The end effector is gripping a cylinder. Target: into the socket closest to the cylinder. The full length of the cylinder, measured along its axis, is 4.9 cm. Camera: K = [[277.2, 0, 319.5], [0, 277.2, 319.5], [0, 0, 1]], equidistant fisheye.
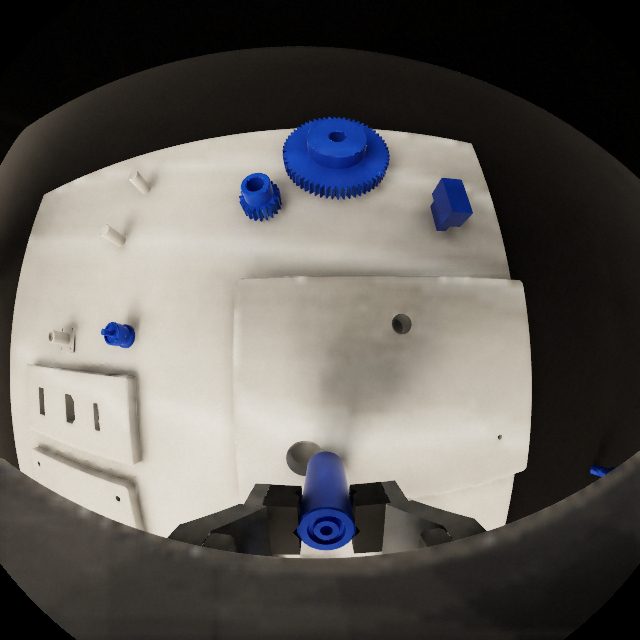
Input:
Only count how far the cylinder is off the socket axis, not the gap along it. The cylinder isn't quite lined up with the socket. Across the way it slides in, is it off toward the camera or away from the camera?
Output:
away

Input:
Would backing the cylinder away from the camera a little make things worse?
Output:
Yes

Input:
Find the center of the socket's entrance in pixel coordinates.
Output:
[305, 458]

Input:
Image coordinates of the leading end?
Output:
[325, 467]

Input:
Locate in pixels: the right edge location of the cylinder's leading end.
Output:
[344, 468]

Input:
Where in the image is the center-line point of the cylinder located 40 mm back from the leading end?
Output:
[326, 514]

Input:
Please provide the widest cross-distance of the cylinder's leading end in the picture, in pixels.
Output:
37 px

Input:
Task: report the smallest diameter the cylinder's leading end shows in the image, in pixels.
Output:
32 px

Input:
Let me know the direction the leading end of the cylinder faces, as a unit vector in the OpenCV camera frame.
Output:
[0.02, 0.14, 0.99]

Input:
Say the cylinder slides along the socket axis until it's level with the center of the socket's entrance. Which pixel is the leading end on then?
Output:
[325, 467]

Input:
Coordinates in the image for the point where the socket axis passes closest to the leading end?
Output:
[305, 459]

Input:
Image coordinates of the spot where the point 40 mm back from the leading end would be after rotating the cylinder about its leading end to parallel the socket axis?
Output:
[327, 512]
